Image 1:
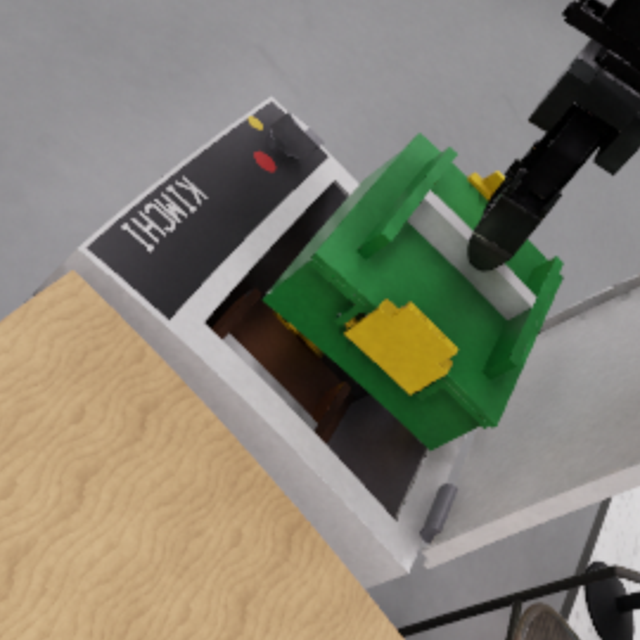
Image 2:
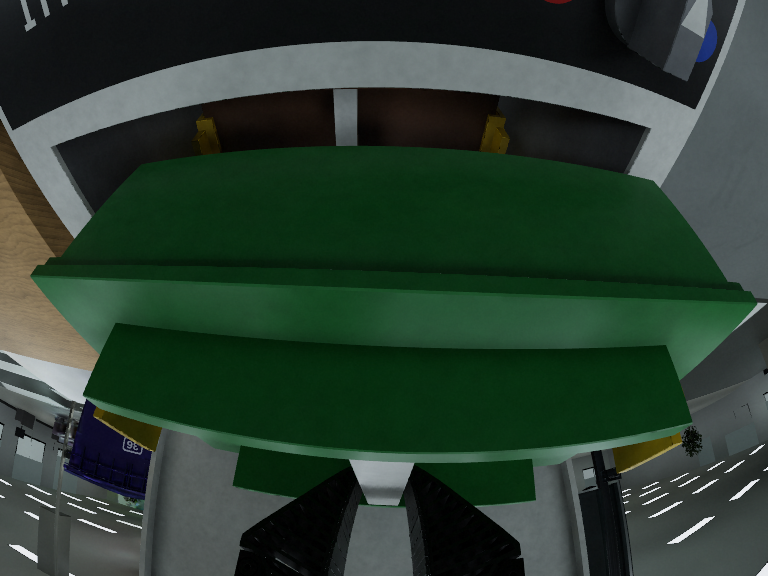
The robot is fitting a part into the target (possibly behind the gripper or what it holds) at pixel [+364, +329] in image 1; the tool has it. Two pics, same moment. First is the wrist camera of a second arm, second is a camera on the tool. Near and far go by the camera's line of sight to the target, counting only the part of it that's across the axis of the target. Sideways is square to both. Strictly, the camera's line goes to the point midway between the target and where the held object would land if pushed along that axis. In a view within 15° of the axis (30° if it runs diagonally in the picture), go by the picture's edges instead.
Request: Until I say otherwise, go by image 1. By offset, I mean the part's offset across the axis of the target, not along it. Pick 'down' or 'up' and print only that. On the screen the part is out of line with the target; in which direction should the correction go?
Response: down
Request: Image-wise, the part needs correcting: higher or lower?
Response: Lower
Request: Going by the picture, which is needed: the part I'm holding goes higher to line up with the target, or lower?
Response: lower
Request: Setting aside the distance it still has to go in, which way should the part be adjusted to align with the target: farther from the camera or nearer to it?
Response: Nearer
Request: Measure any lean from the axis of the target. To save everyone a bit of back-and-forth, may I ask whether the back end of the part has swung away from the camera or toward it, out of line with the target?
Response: Toward
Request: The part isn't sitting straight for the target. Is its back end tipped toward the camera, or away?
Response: Toward
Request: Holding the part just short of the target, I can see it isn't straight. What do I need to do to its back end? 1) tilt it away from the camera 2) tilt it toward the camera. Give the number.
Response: 1
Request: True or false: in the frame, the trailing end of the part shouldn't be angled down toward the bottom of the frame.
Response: False
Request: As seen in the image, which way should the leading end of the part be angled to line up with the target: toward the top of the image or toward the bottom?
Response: top
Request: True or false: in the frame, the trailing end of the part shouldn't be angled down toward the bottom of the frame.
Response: False
